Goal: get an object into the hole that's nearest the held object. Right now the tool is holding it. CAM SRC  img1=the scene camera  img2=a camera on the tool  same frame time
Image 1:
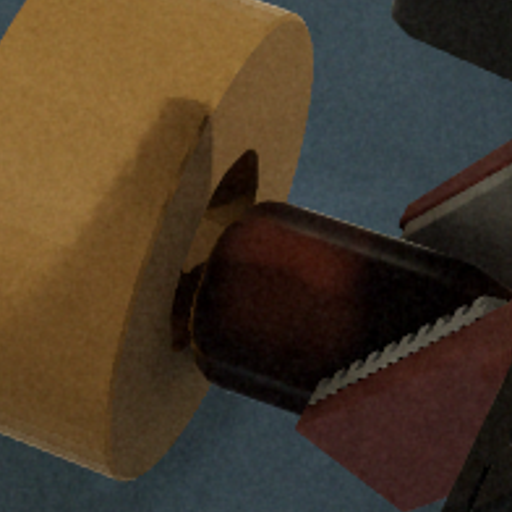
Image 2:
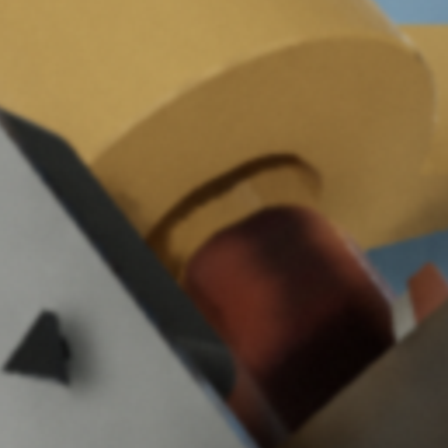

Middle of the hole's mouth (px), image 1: [215, 251]
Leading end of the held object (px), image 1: [215, 283]
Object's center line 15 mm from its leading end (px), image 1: [318, 317]
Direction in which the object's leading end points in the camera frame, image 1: [-0.90, -0.31, 0.30]
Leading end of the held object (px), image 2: [240, 259]
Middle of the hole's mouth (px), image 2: [226, 237]
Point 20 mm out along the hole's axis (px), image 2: [314, 357]
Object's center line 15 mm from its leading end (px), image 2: [300, 345]
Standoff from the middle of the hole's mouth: 0.0008 m
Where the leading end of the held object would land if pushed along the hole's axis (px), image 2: [236, 255]
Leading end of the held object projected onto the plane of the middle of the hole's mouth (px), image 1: [210, 281]

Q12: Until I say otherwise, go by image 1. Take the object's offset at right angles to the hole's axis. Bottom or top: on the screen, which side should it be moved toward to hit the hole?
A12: top

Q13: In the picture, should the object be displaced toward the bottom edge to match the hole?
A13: No

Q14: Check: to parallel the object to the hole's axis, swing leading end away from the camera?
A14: No

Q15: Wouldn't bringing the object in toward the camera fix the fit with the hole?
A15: Yes

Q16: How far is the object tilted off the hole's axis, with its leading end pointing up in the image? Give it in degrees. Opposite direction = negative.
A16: -2

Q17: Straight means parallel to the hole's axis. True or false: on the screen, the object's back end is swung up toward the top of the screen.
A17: True
